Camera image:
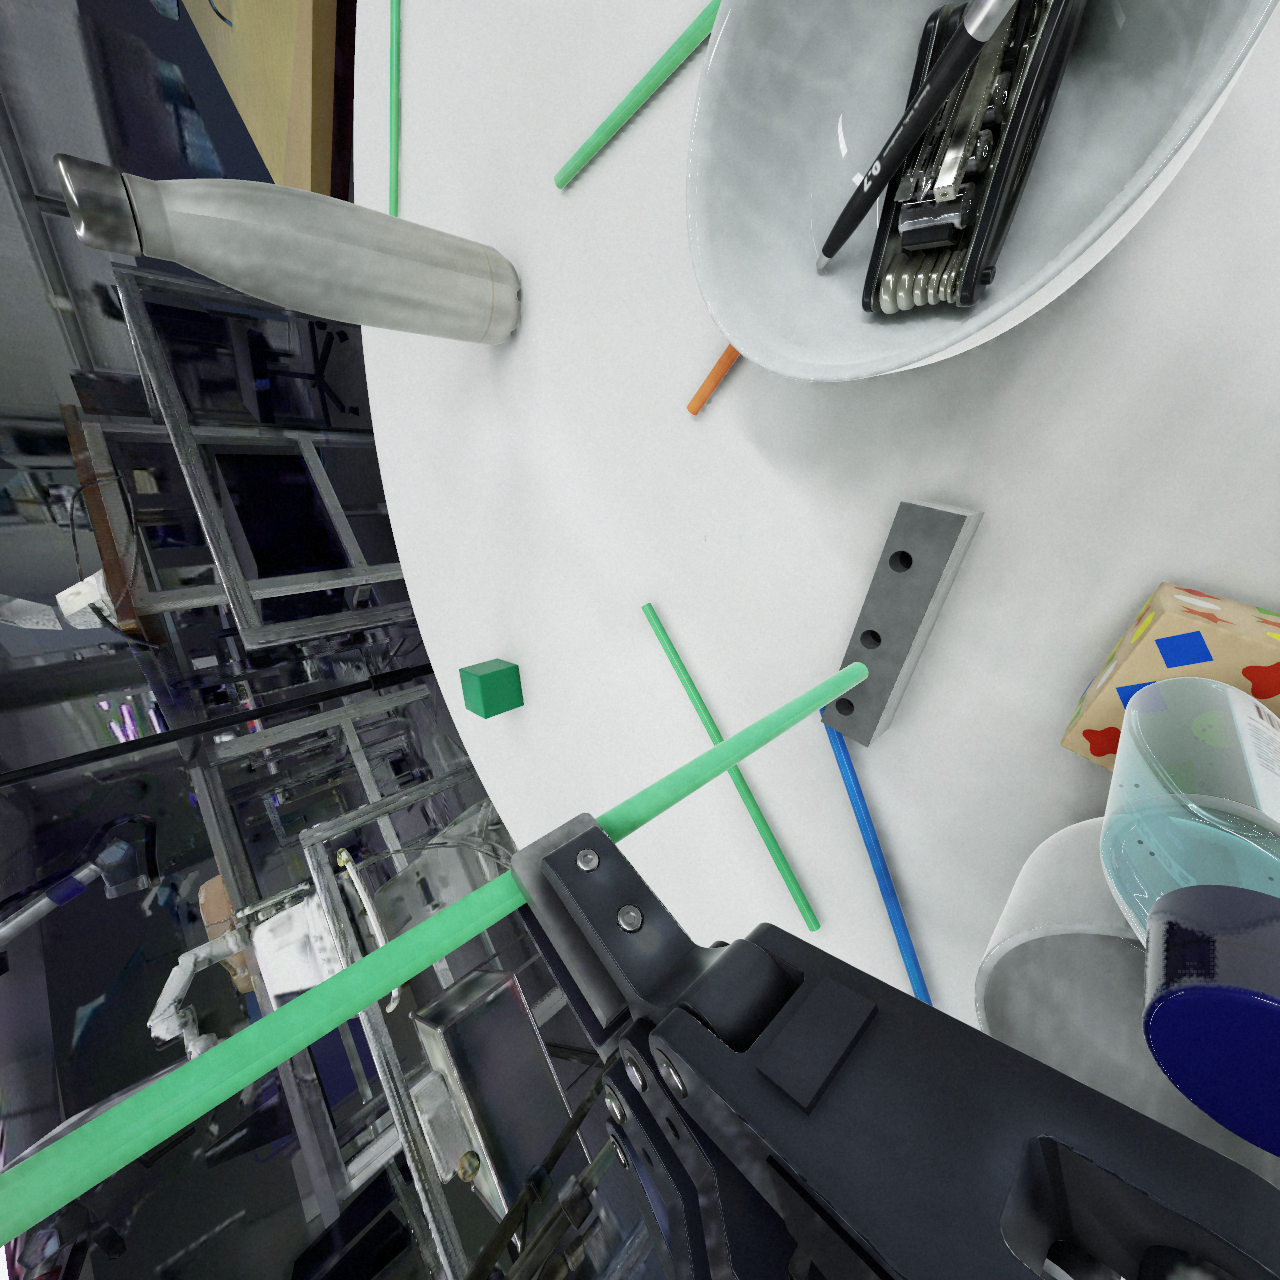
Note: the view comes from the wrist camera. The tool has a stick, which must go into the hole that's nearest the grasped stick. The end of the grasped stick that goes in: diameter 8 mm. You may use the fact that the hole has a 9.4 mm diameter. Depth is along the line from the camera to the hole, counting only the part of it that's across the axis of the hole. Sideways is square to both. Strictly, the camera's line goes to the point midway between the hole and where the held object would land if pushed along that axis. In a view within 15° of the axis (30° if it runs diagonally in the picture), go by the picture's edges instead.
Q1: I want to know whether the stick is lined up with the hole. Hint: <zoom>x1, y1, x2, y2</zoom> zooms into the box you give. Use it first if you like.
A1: <zoom>800, 580, 960, 740</zoom>
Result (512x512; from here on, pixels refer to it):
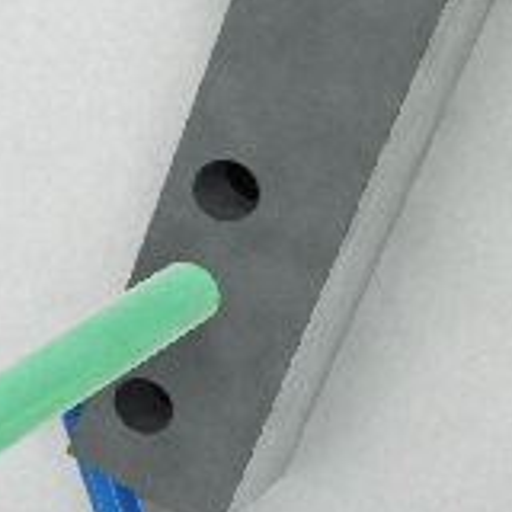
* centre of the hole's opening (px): (225, 191)
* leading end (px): (188, 292)
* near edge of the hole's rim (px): (252, 174)
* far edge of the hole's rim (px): (199, 207)
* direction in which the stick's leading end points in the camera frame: [0.76, -0.28, 0.58]
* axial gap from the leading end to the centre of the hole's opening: 33.9 mm
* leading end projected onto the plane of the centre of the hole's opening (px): (287, 229)
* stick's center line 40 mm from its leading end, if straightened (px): (39, 387)

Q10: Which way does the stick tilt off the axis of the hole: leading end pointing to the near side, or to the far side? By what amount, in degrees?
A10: near side, 6 deg

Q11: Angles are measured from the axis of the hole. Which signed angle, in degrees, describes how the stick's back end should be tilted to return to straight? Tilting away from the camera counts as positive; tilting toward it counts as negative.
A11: -6°

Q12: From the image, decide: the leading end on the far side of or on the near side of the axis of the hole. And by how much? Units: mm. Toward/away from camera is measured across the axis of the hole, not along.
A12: near side, 4.0 mm

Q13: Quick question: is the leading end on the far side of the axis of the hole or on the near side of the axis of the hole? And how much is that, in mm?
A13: near side, 4.0 mm

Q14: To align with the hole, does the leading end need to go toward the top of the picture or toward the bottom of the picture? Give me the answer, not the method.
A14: up

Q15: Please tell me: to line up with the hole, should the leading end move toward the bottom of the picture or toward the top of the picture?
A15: up
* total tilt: 6 deg
